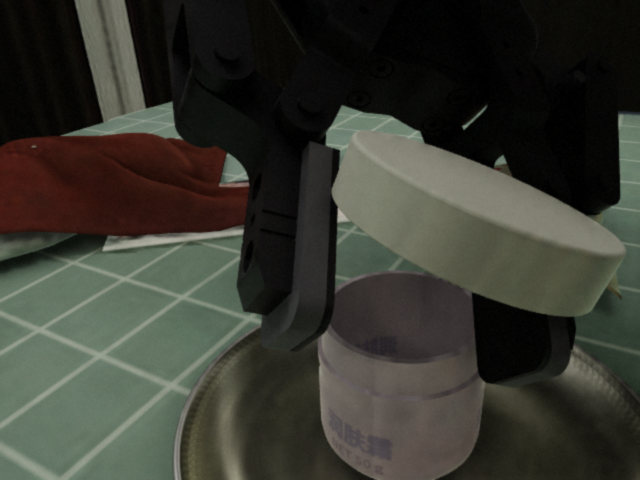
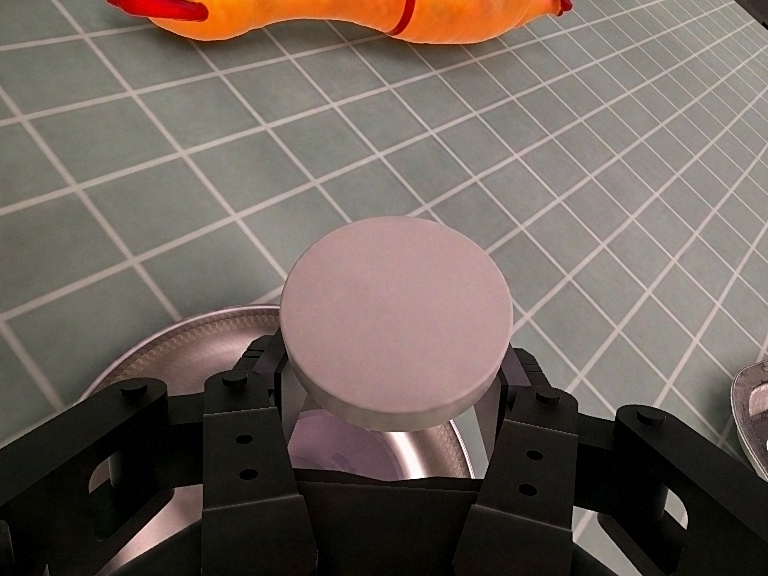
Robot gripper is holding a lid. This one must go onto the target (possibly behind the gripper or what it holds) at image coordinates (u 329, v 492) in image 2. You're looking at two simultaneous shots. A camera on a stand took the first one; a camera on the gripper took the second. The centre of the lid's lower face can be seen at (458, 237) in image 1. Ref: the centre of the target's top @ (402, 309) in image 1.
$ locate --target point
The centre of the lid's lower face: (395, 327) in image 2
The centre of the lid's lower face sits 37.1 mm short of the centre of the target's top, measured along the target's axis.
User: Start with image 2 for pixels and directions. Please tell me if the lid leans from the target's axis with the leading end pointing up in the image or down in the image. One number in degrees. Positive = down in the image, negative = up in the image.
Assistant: 1
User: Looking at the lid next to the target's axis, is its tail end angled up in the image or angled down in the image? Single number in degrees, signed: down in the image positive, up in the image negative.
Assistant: -1
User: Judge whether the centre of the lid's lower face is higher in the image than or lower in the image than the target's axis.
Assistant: higher
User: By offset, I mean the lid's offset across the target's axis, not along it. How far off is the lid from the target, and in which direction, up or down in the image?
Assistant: 30.8 mm up
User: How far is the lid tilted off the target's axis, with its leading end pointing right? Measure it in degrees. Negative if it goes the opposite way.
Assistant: 23
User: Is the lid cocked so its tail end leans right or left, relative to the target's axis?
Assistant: left
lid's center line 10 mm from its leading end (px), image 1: (481, 191)
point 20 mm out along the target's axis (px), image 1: (404, 245)
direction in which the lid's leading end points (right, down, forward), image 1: [-0.34, 0.87, 0.35]
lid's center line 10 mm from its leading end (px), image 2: (396, 305)
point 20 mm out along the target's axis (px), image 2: (357, 473)
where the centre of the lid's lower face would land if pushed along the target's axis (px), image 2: (342, 384)
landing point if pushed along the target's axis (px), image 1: (446, 385)
